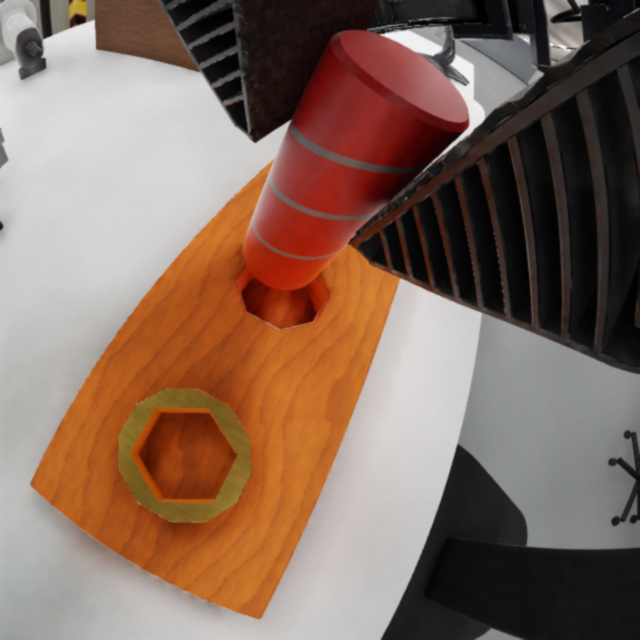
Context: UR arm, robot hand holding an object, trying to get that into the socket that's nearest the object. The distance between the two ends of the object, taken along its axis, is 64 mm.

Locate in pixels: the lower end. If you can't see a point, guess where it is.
(282, 253)
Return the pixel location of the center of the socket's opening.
(284, 285)
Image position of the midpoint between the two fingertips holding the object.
(350, 149)
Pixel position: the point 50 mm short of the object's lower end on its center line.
(364, 129)
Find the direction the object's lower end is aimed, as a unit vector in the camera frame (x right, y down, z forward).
[-0.37, 0.25, 0.89]
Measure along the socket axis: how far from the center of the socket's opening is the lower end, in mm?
4 mm
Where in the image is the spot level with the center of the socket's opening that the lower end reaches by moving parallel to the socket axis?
(279, 262)
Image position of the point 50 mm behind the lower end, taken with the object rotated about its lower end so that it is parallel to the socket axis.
(335, 97)
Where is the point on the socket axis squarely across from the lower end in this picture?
(287, 277)
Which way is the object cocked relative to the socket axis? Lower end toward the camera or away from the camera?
away
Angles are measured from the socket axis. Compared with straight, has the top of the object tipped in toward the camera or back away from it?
It has tipped 9 degrees in toward the camera.
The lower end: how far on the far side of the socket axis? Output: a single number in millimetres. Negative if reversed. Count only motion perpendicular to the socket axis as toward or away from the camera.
8
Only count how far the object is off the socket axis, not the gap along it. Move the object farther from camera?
No
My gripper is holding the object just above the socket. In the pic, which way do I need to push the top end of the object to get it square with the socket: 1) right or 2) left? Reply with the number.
2
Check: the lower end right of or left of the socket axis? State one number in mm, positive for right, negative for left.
-3
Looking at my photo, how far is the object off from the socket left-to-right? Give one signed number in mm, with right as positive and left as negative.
-3 mm
